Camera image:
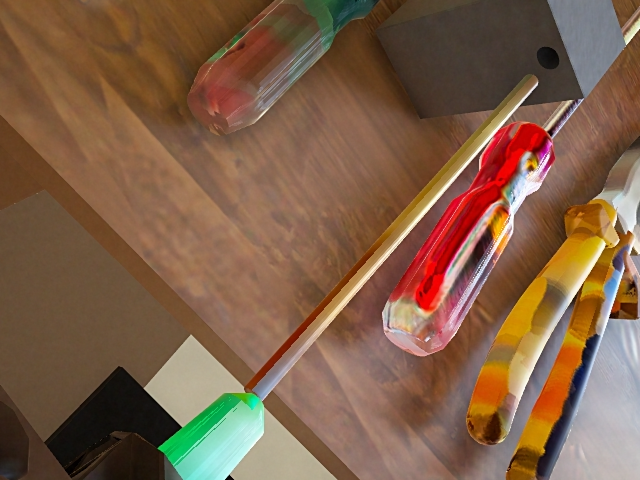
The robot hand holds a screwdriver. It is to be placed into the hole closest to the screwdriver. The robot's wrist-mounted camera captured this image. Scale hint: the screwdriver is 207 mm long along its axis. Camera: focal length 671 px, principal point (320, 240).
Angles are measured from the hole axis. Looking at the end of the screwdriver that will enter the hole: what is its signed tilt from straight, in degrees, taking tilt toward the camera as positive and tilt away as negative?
-7°
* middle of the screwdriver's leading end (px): (531, 80)
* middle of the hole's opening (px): (548, 58)
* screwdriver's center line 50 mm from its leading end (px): (445, 165)
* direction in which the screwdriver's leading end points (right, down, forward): [0.61, -0.57, 0.55]
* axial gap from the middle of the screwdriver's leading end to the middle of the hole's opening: 11.2 mm
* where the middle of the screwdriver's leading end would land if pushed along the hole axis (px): (548, 60)
